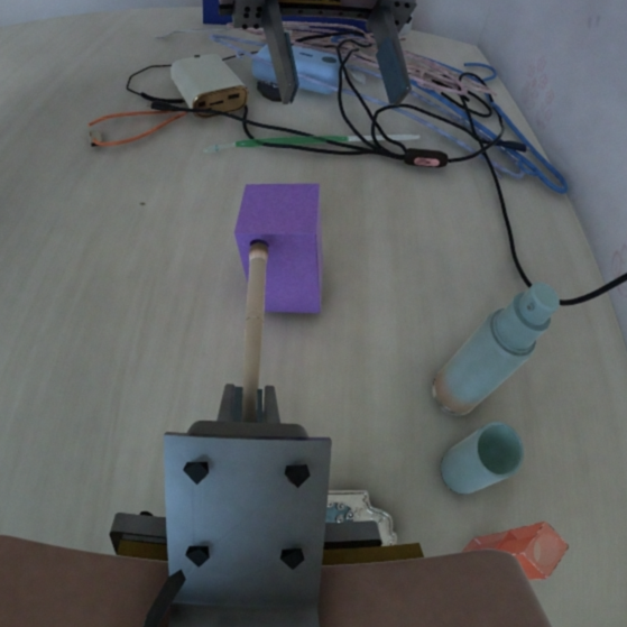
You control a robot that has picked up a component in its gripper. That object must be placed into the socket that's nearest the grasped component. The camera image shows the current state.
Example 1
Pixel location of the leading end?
(259,245)

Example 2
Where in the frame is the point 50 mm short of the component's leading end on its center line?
(254,320)

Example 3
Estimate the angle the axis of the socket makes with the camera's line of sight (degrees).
49°

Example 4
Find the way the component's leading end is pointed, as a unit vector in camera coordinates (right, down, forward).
[0.02, -0.80, 0.60]

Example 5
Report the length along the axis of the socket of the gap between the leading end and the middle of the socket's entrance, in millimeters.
6.2 mm

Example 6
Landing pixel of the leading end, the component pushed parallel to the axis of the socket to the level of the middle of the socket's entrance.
(260,237)

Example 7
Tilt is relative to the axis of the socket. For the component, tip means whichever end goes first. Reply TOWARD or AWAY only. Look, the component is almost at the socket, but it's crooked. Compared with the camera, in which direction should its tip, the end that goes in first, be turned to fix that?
TOWARD

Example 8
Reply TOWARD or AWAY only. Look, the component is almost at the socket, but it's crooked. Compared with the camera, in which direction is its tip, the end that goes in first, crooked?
AWAY

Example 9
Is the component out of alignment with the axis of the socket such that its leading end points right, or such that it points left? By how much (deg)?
left, 4°

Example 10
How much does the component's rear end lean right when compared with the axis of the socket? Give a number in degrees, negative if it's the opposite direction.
+4

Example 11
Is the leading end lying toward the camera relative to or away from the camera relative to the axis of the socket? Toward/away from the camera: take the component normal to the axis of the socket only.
toward

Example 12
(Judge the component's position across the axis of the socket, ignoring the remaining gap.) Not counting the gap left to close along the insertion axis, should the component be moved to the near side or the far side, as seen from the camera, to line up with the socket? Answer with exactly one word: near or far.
far
